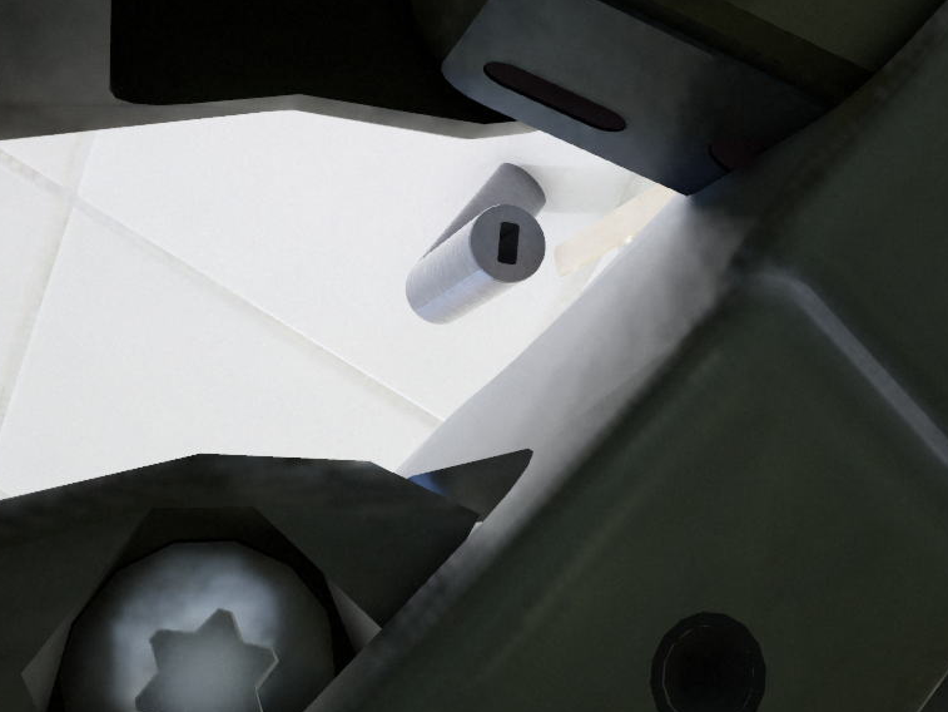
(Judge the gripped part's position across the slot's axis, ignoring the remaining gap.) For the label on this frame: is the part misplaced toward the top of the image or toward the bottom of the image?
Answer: Bottom
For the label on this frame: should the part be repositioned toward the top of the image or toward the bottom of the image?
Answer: Top
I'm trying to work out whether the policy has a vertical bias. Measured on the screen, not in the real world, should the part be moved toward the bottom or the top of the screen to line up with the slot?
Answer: Top
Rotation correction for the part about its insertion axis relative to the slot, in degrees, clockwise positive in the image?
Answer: +13
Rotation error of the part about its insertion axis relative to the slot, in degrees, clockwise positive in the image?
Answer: -13
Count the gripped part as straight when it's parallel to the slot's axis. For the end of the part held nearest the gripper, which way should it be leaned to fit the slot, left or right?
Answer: right
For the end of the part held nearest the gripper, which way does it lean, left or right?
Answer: left
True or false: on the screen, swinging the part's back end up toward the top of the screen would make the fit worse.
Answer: False
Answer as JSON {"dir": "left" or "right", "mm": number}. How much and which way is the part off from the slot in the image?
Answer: {"dir": "right", "mm": 7}
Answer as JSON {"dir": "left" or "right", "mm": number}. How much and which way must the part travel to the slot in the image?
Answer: {"dir": "left", "mm": 7}
